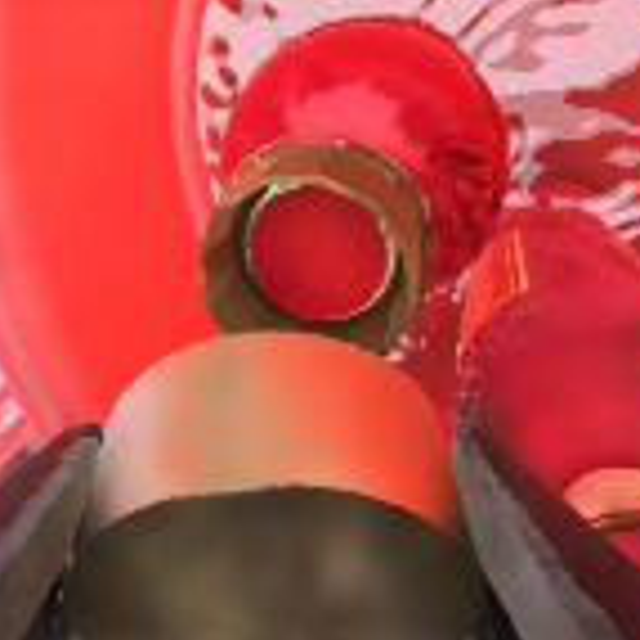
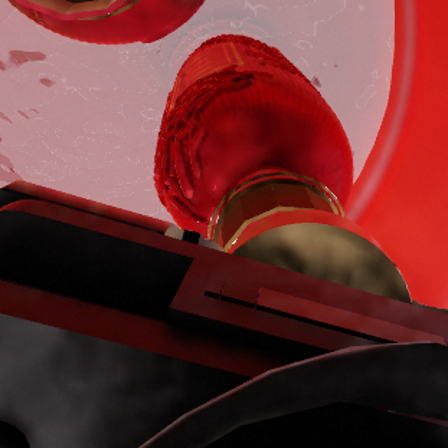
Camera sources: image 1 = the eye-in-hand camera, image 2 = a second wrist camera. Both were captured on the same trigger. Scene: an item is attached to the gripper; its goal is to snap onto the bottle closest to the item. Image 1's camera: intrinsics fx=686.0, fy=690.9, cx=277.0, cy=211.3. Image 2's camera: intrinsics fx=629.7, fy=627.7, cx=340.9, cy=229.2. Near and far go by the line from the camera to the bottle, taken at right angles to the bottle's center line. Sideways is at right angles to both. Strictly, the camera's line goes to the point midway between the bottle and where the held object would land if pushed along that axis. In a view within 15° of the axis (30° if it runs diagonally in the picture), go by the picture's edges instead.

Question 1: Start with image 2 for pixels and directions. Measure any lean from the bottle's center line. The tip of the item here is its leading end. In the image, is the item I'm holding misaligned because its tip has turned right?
Yes

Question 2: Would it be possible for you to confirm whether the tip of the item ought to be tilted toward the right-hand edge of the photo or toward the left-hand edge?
It ought to be tilted toward the left-hand edge.

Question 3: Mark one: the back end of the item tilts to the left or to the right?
left

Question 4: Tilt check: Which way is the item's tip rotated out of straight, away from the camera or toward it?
The tip is rotated 19° away from the camera.

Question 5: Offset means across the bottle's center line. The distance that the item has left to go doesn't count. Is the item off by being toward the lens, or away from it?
Toward the lens, 11 mm.

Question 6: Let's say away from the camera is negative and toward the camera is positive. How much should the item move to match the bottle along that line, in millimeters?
-11 mm
